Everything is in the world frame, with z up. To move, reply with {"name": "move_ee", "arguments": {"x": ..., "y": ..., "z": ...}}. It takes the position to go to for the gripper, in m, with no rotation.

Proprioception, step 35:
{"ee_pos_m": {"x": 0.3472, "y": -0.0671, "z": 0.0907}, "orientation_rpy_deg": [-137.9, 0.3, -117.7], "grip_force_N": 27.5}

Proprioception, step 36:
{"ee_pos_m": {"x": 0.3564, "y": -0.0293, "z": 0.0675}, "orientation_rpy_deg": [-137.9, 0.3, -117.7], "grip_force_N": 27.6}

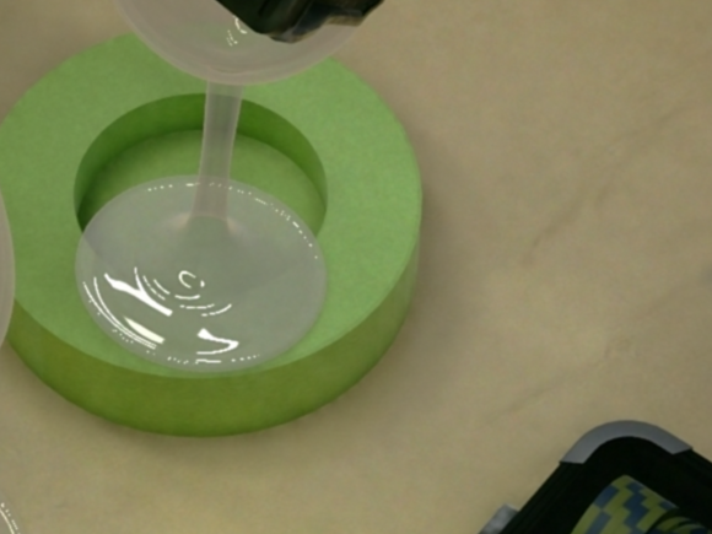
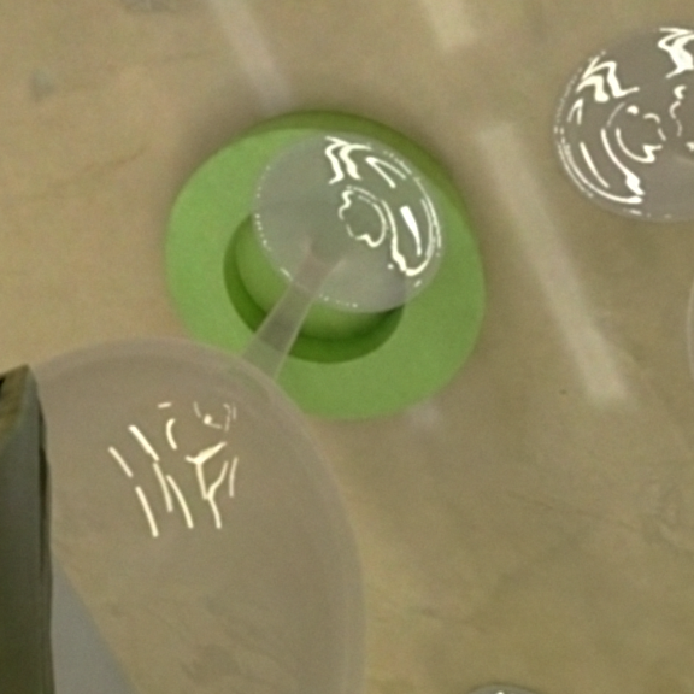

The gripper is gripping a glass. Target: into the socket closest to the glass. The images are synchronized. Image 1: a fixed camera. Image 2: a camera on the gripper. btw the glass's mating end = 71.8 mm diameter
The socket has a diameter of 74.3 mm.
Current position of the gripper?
{"x": 0.3564, "y": -0.0293, "z": 0.0675}

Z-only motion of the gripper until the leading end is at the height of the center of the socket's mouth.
{"name": "move_ee", "arguments": {"x": 0.3564, "y": -0.0293, "z": 0.0623}}
